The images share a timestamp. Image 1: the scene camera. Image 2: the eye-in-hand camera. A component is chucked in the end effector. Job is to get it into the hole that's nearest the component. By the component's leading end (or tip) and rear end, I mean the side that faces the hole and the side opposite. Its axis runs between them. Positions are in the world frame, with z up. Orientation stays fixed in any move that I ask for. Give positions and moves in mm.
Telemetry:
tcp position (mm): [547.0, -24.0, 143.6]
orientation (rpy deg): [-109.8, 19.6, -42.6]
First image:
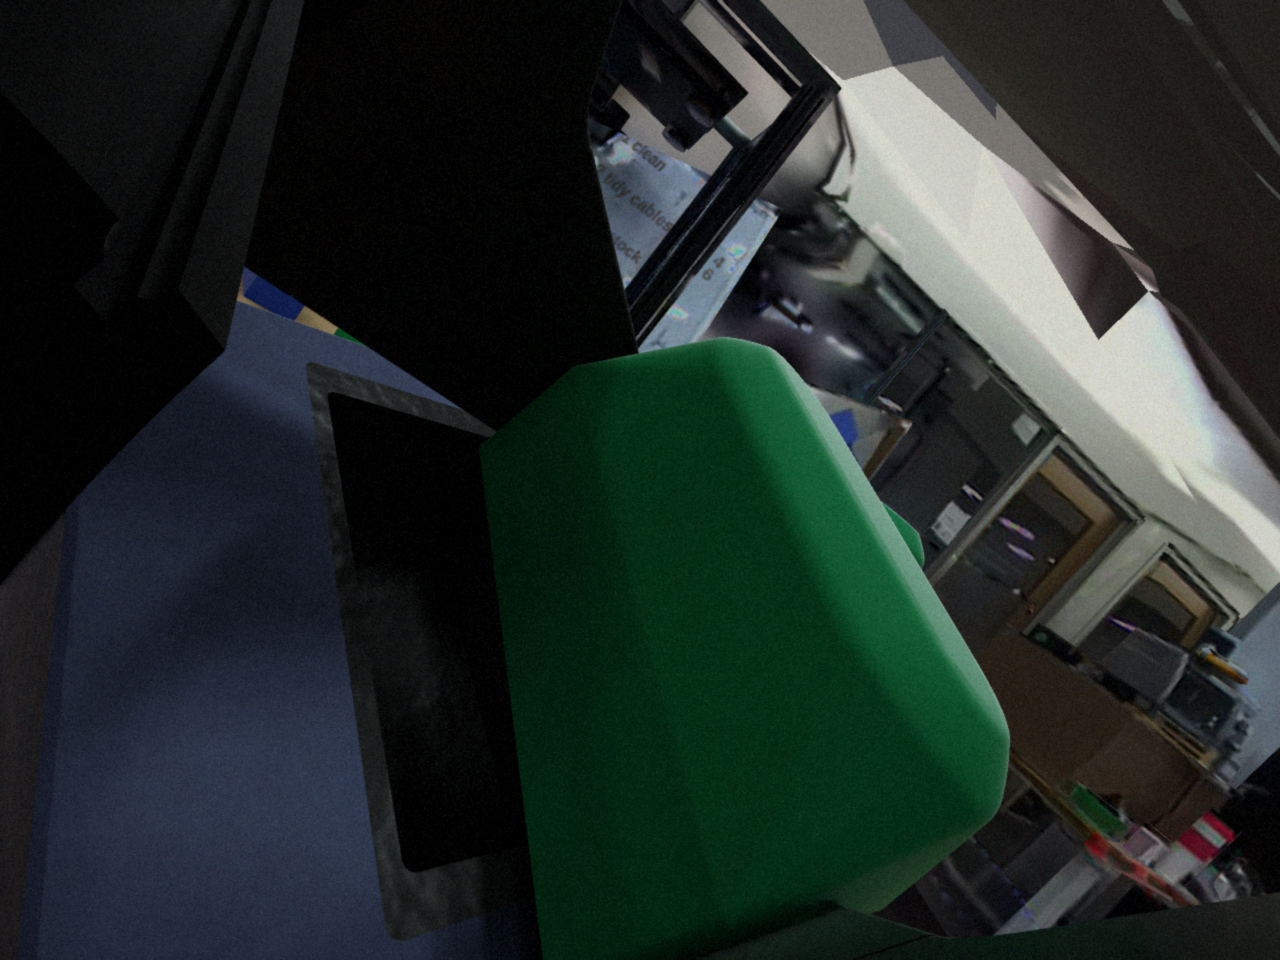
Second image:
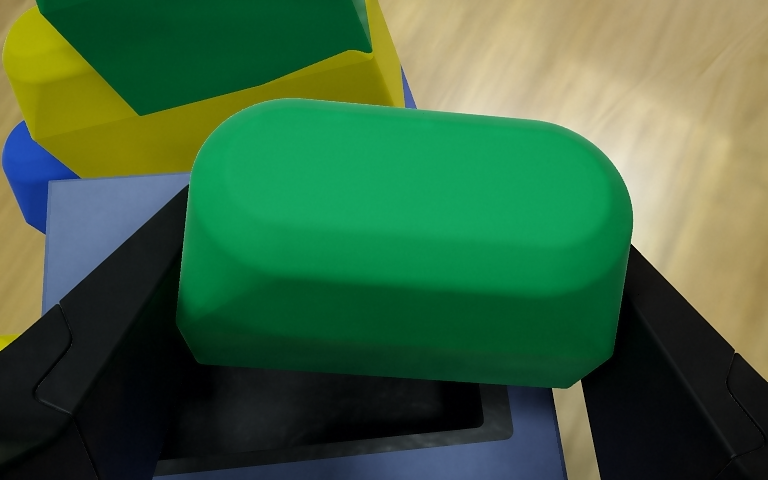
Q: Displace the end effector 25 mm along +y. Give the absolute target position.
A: [547.0, 1.0, 143.6]
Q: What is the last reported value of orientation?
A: [-109.8, 19.6, -42.6]
